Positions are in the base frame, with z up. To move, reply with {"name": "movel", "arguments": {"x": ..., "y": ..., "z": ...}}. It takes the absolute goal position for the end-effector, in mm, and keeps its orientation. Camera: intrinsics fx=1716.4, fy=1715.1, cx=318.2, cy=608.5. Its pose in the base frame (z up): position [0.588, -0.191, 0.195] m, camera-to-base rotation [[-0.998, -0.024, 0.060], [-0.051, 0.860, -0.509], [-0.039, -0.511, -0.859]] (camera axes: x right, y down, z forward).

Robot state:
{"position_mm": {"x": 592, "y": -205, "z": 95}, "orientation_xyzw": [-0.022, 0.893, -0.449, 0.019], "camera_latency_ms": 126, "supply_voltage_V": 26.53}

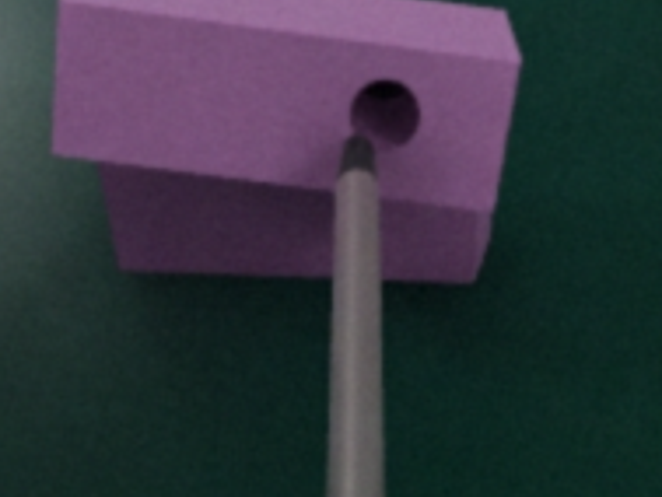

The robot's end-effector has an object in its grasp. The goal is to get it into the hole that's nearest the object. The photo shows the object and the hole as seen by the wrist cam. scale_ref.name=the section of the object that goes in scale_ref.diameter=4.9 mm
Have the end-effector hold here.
{"name": "movel", "arguments": {"x": 592, "y": -205, "z": 95}}
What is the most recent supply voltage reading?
26.53 V
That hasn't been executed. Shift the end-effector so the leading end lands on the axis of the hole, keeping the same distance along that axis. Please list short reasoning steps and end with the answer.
Now at {"x": 592, "y": -205, "z": 95}
Move by {"x": -3, "y": -1, "z": 2}
x: 592 - 3 = 589
y: -205 - 1 = -206
z: 95 + 2 = 97
Answer: {"name": "movel", "arguments": {"x": 589, "y": -206, "z": 97}}
